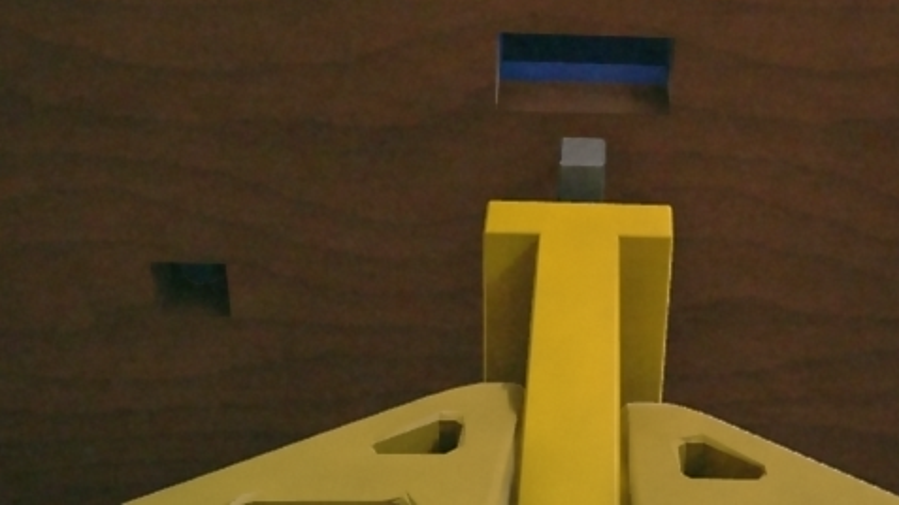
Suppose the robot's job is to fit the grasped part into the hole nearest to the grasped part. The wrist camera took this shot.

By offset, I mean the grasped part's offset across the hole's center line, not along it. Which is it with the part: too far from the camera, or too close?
Too far from the camera, 2.4 mm.
